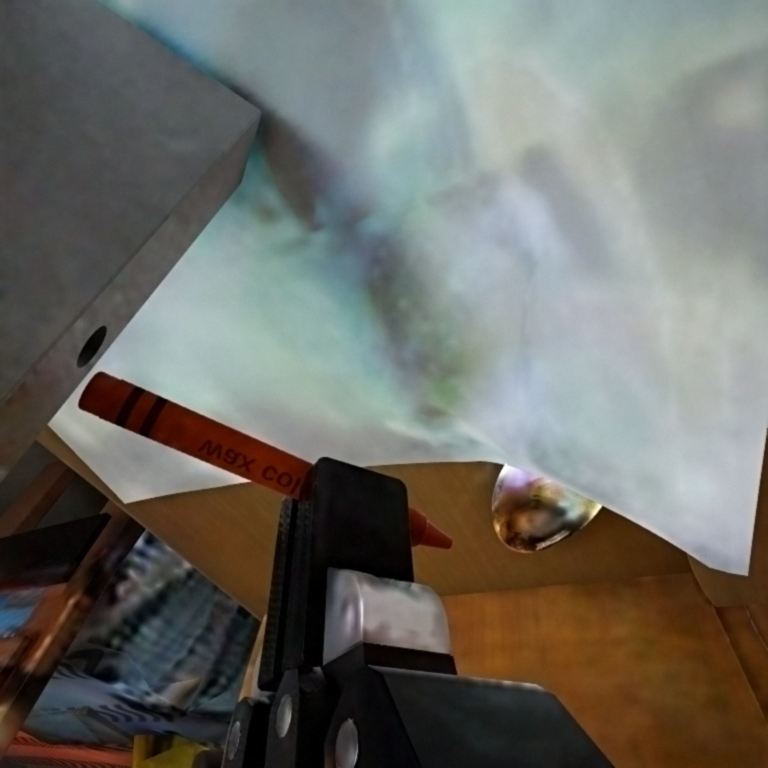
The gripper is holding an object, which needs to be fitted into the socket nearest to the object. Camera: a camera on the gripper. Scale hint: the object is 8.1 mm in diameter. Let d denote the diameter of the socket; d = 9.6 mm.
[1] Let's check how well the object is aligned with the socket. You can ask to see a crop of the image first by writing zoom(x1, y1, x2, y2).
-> zoom(0, 210, 300, 510)
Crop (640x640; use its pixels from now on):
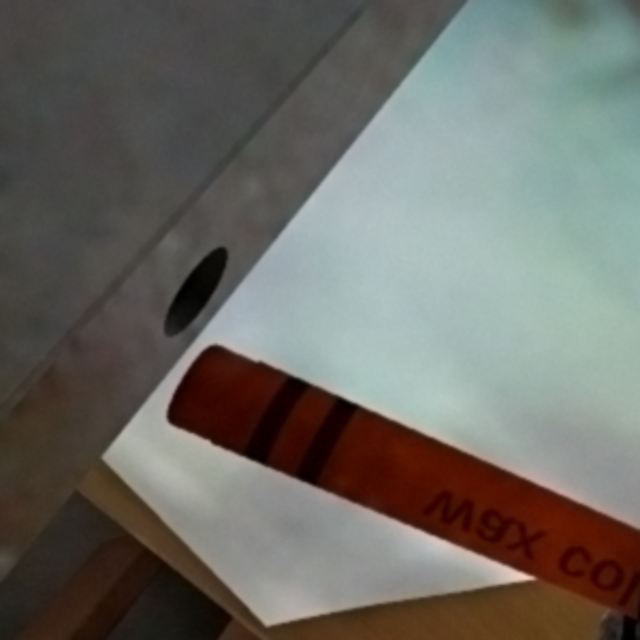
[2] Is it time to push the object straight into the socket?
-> No. Swing the object's tail end 2° down in the image and 2° closer to the camera, pivoting on its leading end. Move the object 7.3 mm up in the image and 7.1 mm farther from the camera. Then guide it straight in.
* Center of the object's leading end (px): (189, 381)
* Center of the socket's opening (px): (196, 292)
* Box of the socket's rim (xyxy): [163, 247, 227, 337]
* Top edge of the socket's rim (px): (225, 248)
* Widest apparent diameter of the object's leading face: 94 px
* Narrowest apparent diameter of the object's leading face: 19 px
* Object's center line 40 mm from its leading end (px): (609, 562)
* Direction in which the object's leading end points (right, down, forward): [-0.85, -0.44, -0.29]
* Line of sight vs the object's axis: 79°
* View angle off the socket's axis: 75°
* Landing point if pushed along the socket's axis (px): (127, 352)
